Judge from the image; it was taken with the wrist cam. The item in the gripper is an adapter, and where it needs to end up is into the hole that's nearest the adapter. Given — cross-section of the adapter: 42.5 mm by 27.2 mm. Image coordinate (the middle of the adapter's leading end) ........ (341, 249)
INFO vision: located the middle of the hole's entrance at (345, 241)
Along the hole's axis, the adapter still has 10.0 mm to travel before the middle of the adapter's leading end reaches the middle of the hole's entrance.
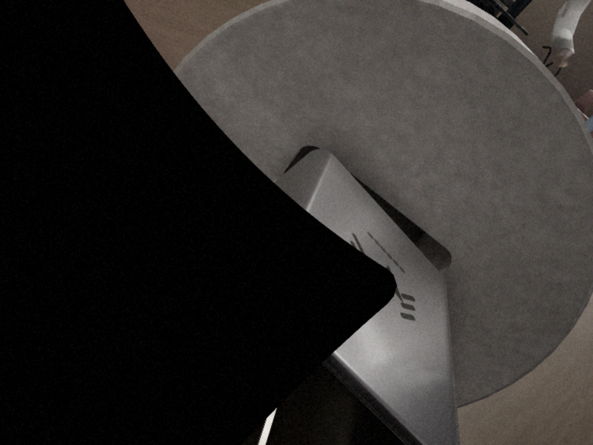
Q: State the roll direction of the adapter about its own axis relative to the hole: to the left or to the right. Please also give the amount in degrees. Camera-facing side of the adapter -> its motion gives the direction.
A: right, 11 degrees
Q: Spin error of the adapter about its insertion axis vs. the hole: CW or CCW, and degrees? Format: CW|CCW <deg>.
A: CW 11
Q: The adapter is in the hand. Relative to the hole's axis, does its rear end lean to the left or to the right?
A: right
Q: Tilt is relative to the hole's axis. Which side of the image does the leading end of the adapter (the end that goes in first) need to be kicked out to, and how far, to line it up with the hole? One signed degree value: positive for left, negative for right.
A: -3°
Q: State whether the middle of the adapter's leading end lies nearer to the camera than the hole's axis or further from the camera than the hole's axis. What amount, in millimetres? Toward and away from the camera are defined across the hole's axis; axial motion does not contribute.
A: nearer, 3.2 mm
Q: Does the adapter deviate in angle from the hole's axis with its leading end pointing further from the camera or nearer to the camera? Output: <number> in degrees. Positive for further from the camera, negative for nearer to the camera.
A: 0
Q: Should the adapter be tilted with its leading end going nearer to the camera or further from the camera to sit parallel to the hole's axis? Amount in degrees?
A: 0 degrees
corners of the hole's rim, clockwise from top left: (307, 138), (459, 258), (378, 330), (241, 225)
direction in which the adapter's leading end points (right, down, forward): [0.20, -0.44, 0.88]
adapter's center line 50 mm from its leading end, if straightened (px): (278, 416)
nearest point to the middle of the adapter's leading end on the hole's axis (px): (337, 261)
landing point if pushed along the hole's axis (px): (349, 229)
